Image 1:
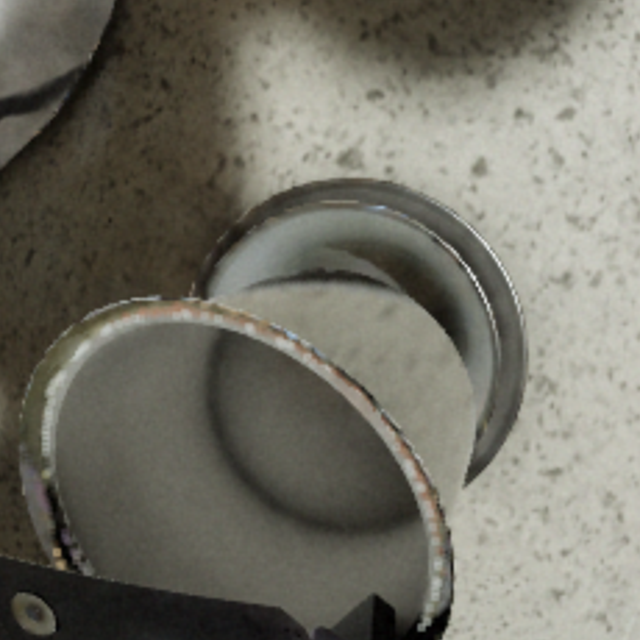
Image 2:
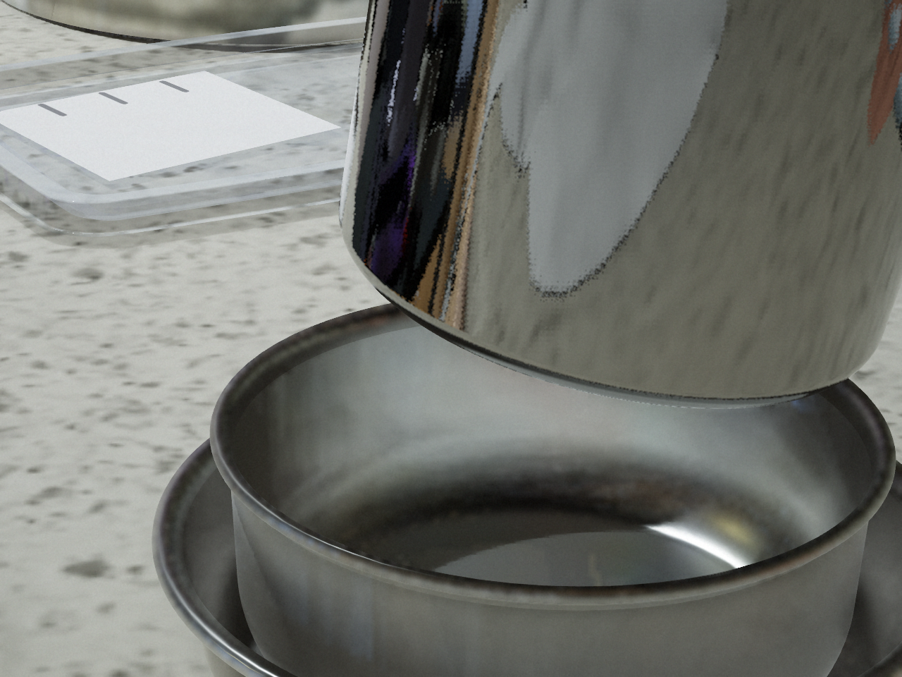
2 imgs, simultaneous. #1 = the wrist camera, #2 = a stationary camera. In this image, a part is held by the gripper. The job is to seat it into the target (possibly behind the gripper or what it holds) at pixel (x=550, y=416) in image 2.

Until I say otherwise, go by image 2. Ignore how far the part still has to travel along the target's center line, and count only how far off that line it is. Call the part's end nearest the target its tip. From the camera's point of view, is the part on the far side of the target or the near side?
The far side
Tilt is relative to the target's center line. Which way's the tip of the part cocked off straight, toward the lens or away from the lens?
Away
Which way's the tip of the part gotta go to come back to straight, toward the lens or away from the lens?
Toward
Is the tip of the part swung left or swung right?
It's swung left.
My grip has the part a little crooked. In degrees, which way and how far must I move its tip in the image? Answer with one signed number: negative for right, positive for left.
-10°
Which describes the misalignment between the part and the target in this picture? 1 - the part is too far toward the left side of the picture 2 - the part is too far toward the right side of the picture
2
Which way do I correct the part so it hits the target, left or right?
left
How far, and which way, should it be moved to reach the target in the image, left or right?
8.0 mm left
